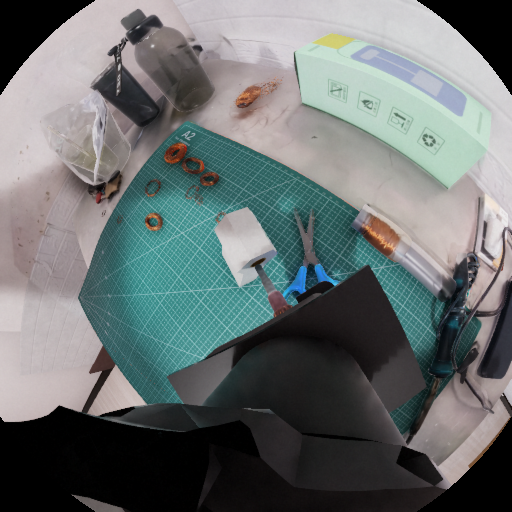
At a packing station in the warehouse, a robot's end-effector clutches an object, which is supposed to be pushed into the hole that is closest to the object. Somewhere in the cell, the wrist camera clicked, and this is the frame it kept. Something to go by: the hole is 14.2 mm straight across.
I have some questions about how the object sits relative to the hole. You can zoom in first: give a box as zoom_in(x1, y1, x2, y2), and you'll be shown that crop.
zoom_in(200, 230, 300, 330)
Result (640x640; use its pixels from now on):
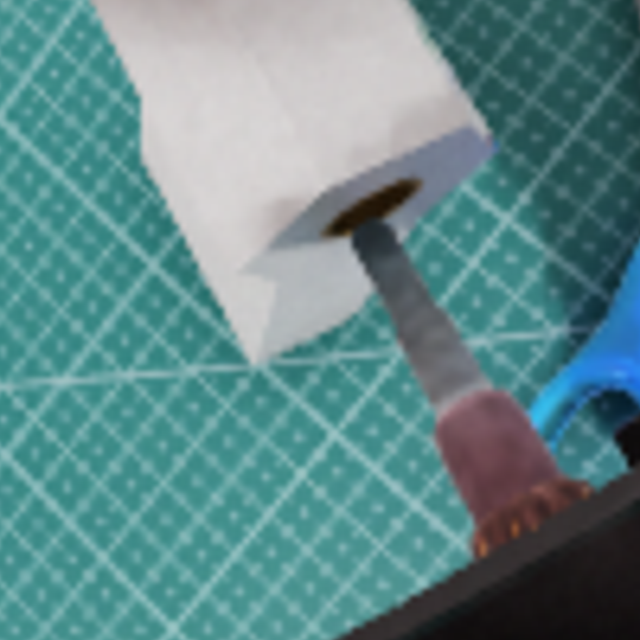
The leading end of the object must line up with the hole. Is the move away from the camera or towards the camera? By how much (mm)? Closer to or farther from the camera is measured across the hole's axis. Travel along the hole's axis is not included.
Can't tell exactly from this view: probably between 8.0 mm towards and 9.0 mm away. A closer look or another angle would help.
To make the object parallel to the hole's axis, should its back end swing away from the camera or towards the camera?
Away
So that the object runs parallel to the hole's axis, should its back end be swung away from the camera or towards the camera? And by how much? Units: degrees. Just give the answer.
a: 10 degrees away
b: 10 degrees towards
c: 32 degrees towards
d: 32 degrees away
a
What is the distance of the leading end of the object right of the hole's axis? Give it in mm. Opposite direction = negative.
-2.1
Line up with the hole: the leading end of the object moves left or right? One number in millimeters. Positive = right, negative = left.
2.1
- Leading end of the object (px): (367, 228)
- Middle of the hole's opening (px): (372, 209)
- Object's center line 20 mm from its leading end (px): (431, 344)
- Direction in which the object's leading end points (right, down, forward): [-0.44, -0.78, 0.45]
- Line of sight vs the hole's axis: 76 degrees
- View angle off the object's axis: 66 degrees
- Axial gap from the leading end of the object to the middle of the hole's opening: 1.9 mm
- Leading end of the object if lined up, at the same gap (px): (379, 220)
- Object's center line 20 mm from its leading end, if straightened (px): (436, 348)
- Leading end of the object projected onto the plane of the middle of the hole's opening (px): (360, 217)
